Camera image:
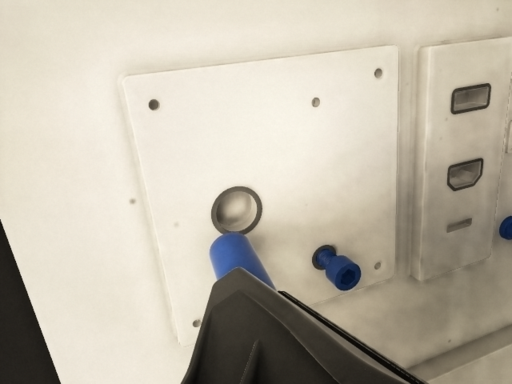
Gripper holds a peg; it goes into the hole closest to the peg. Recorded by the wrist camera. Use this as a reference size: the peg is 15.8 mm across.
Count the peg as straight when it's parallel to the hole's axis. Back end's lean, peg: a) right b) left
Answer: b
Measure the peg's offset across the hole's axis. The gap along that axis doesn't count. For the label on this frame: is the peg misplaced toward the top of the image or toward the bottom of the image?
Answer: Bottom
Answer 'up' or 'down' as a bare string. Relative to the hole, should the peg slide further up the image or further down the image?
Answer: up
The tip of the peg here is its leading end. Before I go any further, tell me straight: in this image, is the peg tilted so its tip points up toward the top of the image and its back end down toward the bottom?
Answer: Yes
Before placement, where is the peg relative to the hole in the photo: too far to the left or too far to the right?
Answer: It's too far to the left.
